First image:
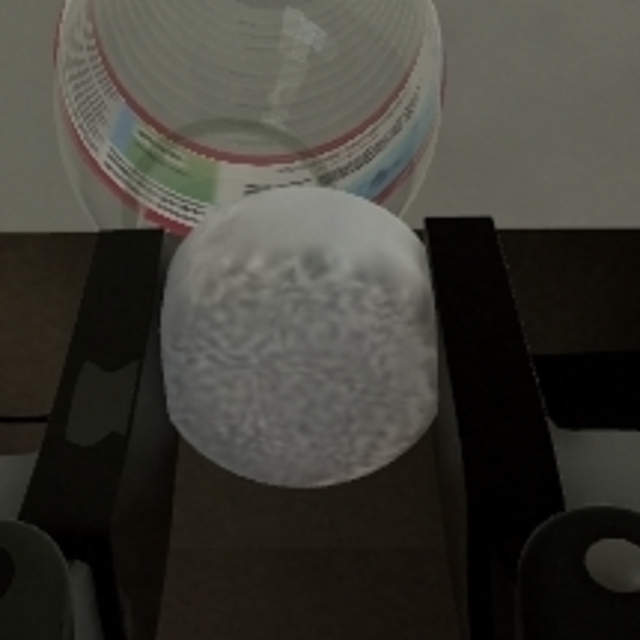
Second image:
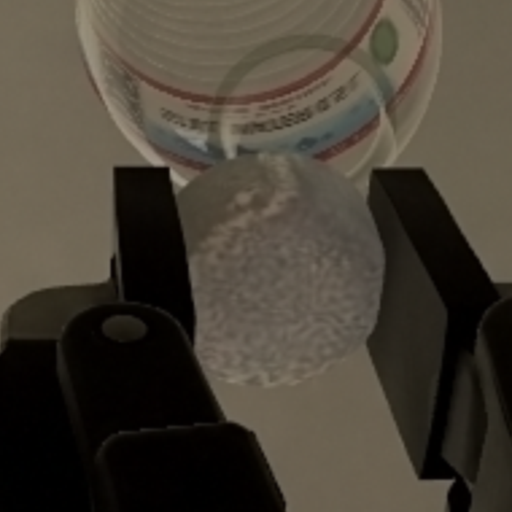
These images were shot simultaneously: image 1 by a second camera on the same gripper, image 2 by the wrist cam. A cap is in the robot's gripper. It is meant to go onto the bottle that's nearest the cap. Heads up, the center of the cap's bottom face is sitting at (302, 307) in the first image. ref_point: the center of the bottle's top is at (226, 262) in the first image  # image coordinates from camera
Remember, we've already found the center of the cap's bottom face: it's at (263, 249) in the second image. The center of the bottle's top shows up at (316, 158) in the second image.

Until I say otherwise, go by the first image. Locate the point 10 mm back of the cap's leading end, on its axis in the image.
(301, 367)
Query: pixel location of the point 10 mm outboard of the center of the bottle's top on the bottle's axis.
(219, 311)
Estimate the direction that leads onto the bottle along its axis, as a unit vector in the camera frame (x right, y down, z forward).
[0.01, -0.43, 0.90]
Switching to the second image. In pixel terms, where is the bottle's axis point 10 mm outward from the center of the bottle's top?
(329, 192)
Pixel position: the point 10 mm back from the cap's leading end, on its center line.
(275, 292)
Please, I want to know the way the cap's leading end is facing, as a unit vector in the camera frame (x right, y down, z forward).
[-0.02, -0.39, 0.92]
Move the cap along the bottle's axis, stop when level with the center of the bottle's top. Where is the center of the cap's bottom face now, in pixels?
(247, 188)
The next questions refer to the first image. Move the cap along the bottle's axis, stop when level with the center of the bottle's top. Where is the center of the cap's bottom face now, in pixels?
(303, 225)
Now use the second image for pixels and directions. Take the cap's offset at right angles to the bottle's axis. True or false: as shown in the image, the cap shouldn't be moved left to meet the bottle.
True
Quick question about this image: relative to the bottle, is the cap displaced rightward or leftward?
It's displaced leftward.
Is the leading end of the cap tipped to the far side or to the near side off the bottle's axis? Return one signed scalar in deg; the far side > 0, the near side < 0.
-1
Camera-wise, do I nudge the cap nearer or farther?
nearer
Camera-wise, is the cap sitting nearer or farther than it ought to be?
farther
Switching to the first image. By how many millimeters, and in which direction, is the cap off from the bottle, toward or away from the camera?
5.7 mm toward the camera
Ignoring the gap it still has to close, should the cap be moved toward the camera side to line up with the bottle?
No
